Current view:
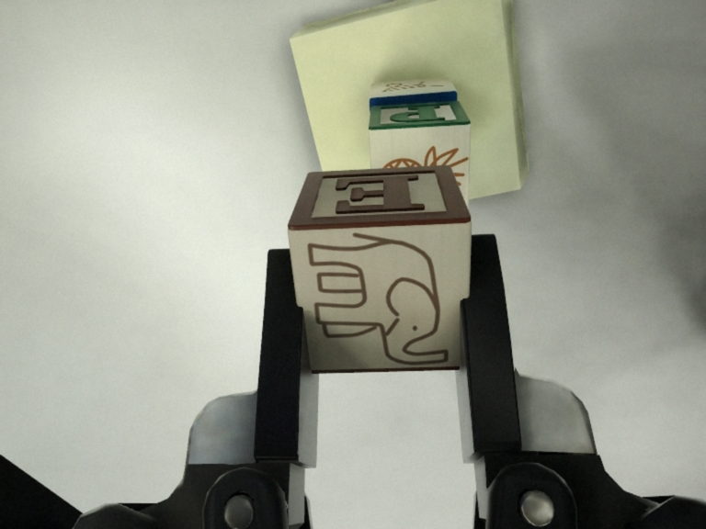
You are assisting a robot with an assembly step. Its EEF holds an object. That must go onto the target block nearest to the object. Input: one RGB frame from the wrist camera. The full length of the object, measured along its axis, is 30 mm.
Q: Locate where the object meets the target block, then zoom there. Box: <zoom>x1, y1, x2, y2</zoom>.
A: <zoom>230, 60, 530, 360</zoom>
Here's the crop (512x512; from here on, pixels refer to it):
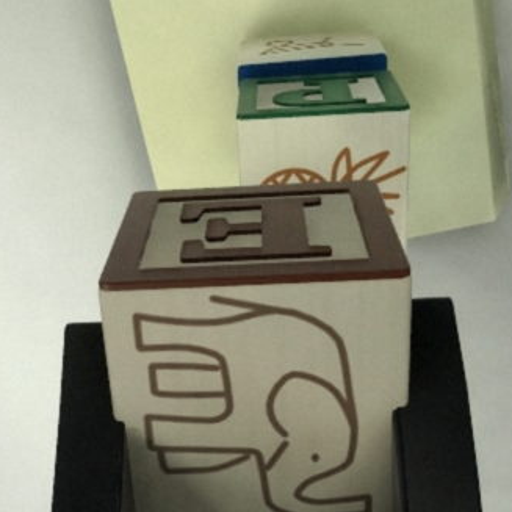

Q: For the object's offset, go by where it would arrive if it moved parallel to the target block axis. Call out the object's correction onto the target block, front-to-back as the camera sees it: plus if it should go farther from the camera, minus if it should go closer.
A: +4.1 mm

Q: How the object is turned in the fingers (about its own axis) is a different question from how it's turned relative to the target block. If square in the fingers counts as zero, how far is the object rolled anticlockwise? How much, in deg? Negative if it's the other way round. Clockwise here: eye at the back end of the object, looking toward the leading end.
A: -0.8

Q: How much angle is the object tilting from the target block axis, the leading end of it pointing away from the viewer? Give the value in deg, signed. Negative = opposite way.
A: 1.2

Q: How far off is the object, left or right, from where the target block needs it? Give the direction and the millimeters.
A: 10.8 mm left

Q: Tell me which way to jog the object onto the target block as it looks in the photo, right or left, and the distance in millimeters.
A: Right, 10.8 millimeters

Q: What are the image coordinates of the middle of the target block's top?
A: (324, 194)

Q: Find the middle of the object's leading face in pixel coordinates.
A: (258, 296)

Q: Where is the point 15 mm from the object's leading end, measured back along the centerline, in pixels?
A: (258, 349)

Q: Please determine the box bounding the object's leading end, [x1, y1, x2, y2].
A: [132, 178, 376, 401]

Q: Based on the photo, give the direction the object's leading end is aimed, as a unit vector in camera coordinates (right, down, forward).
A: [0.04, -0.45, 0.89]

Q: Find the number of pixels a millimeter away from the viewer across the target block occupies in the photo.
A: 5.5

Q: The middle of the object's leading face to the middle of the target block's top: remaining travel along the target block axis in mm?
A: 50.1 mm

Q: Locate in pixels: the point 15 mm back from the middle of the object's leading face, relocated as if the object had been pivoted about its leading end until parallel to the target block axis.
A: (257, 351)

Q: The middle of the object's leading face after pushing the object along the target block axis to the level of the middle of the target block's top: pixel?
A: (260, 177)
